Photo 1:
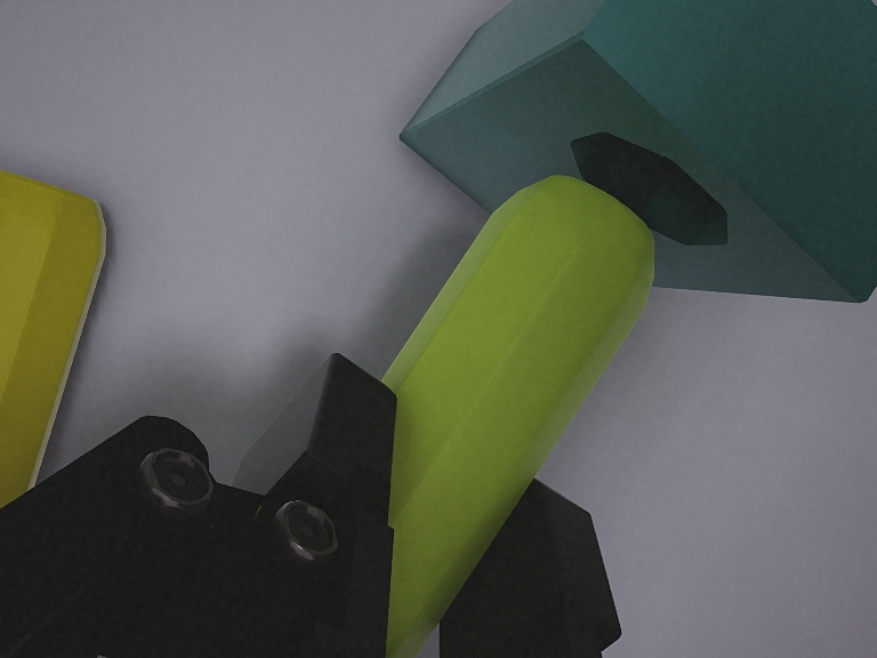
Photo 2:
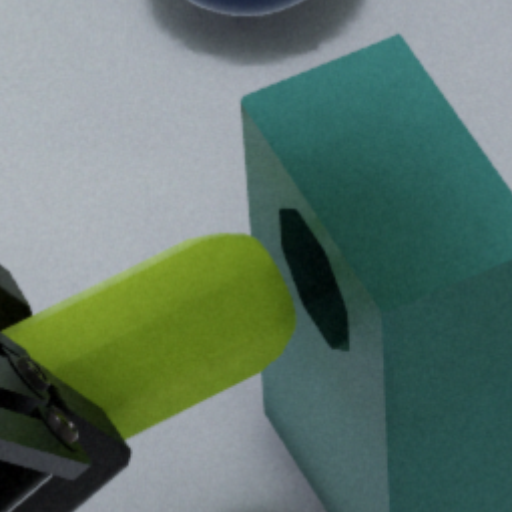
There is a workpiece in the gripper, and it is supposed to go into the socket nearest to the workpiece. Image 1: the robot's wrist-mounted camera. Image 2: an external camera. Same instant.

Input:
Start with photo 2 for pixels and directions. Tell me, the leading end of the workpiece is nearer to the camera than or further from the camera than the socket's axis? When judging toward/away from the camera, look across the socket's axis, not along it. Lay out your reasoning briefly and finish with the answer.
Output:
Photo 2: leading end at (271, 281), socket at (314, 279)
Photo 1: leading end at (601, 209), socket at (647, 192)
Let g be the gap along the axis, d the offset away from photo 2's camera, and s the offset downward in photo 2
s ≈ -1.8 mm
In photo 2 it looks 5.2 mm out along the axis: 0.97 g + 0.26 d = 5.2
In photo 1 it looks -3.1 mm across the axis (right is positive): -0.87 d + 0.49 s = -3.1
Solving: g = 4.7 mm, d = 2.5 mm
Answer: further
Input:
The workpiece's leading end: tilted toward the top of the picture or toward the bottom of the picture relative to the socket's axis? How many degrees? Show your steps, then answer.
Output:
Leading end at (271, 281)
20 mm back along its center line: (136, 349)
If it were straight, that would be at (132, 339)
The difference has a component of 10.8 px toward the bottom of the picture
At about 7.81 px/mm, that's 10.8 / 7.81 = 1.4 mm
Its back end leans asin(1.4 / 20) = 4° that way, so its leading end points toward the top of the picture
Answer: up, 4°
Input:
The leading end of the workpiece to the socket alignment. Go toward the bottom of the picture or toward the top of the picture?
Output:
down
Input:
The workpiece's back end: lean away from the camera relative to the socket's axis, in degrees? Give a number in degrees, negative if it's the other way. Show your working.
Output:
Leading end at (271, 281)
20 mm back along its center line: (136, 349)
If it were straight, that would be at (132, 339)
The difference has a component of 0.6 px further from the camera
At about 1.68 px/mm, that's 0.6 / 1.68 = 0.4 mm
Its back end leans asin(0.4 / 20) = 1° that way, so its leading end points nearer to the camera
Answer: 1
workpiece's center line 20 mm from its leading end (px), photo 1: (503, 357)
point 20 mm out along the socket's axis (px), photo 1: (548, 337)
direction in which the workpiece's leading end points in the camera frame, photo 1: [0.55, -0.83, 0.03]
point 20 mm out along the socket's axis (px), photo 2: (174, 337)
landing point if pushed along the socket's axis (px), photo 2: (303, 268)
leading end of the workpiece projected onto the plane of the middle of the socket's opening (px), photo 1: (624, 176)
